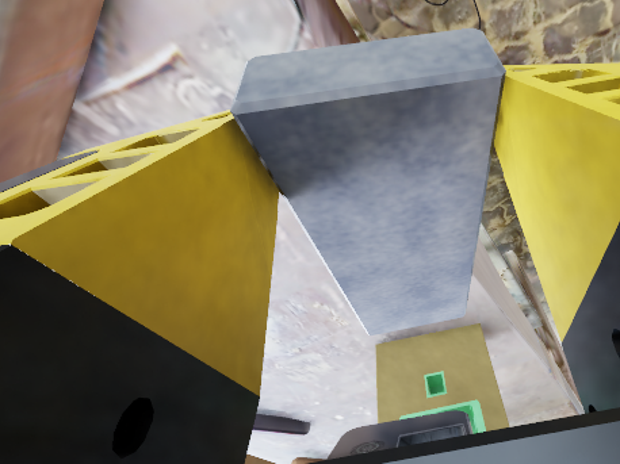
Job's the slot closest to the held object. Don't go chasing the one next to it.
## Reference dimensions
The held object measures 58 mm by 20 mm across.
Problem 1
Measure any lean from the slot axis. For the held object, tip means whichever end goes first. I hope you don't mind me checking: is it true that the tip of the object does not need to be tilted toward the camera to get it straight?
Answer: No
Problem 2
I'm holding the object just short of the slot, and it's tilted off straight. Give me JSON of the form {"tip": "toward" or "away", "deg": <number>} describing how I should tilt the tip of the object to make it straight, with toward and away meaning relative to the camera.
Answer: {"tip": "toward", "deg": 13}
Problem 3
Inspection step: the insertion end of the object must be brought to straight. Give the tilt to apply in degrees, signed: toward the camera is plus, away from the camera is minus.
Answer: 13°
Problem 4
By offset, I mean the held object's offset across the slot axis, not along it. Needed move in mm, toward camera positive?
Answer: 7 mm
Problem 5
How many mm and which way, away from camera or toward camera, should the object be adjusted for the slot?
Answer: 7 mm toward the camera.
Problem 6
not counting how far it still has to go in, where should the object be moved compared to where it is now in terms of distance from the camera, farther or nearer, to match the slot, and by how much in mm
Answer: nearer, 7 mm
